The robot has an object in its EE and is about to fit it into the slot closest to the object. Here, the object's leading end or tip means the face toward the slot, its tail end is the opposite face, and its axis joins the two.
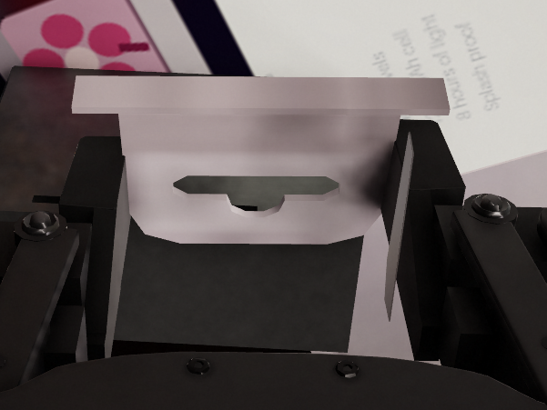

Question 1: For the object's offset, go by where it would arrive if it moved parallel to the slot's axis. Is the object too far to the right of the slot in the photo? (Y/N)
Y
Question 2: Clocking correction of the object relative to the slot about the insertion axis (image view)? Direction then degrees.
CW 3 deg
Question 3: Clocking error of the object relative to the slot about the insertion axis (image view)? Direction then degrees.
CCW 3 deg
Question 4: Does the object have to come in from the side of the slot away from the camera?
No
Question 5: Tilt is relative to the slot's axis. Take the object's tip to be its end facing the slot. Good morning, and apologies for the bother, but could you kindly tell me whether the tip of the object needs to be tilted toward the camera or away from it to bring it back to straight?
Toward
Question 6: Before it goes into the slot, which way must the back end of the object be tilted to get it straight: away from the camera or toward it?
The back end must be tilted 7° away from the camera.
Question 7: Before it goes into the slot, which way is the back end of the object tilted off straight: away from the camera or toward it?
The back end is tilted 7° toward the camera.
